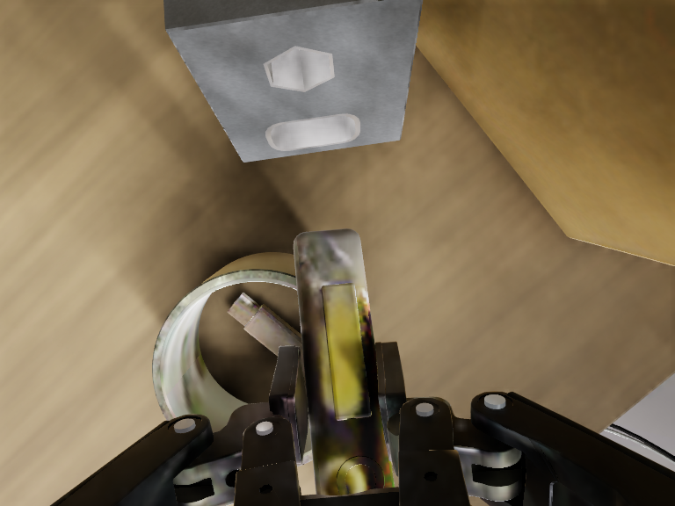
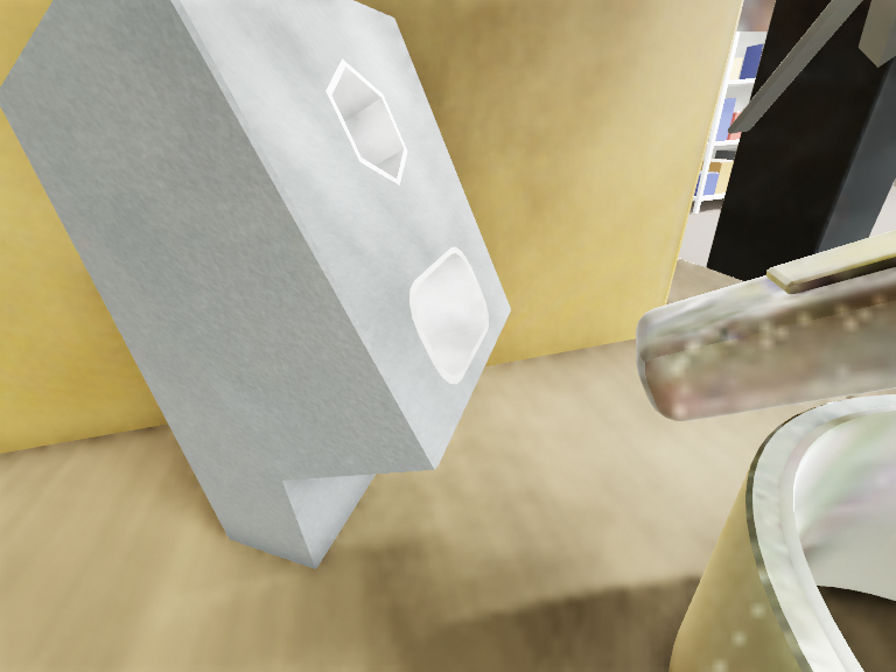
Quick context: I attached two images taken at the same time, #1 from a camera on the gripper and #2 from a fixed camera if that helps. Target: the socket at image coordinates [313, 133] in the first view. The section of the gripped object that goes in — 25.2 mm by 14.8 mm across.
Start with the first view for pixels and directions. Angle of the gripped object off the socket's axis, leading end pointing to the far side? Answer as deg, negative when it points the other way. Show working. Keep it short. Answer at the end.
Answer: If it were straight, the gripped object would be seen about 74° from end-on
It's seen about 69° from end-on
Its rear end leans 74 - 69 = 5° to the near side, so its leading end points to the far side
=> 5
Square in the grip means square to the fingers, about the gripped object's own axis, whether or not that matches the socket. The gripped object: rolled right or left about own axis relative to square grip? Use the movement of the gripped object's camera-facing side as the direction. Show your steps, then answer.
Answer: Across its leading end, its midline runs from (295, 235) to (354, 230)
Square in the fingers, that would run from (296, 237) to (354, 229)
So it's rolled about 8° right
=> right
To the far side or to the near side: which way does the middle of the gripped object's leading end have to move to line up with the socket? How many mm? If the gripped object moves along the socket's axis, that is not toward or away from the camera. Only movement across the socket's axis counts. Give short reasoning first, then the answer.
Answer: The first view: leading end at (325, 233), socket at (313, 133)
The second view: leading end at (641, 366), socket at (456, 309)
Let g be the gap along the axis, d the offset away from the first view's camera, and s the offset to the right in the first view
s ≈ -0.4 mm
In the first view it looks 36.9 mm out along the axis: 0.89 g + 0.46 d = 36.9
In the second view it looks 19.7 mm across the axis (down is positive): 0.96 d - 0.28 s = 19.7
Solving: g = 30.9 mm, d = 20.4 mm
=> near side, 20.4 mm
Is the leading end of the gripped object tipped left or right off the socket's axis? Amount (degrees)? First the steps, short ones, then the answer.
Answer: Leading end at (325, 233)
50 mm back along its center line: (340, 367)
If it were straight, that would be at (342, 367)
The difference has a component of 1.7 px left
At about 2.85 px/mm, that's 1.7 / 2.85 = 0.6 mm
Its rear end leans asin(0.6 / 50) = 1° that way, so its leading end points right
=> right, 1°
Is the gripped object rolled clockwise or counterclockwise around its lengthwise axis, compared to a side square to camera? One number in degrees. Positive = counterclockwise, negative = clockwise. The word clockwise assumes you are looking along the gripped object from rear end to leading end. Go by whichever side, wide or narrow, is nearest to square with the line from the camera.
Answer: -5
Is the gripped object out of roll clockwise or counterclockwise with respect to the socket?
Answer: clockwise
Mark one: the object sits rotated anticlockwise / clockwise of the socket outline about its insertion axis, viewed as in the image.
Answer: clockwise
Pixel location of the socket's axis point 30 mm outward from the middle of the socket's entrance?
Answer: (324, 213)
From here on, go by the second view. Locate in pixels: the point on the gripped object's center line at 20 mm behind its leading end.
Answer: (773, 335)
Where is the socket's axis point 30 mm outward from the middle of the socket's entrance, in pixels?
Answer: (606, 266)
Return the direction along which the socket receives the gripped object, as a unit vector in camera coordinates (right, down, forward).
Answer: [-0.85, 0.22, 0.47]
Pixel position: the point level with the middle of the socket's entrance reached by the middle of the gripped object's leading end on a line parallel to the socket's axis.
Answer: (490, 391)
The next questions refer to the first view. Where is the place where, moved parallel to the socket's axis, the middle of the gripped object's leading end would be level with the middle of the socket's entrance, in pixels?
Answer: (315, 158)
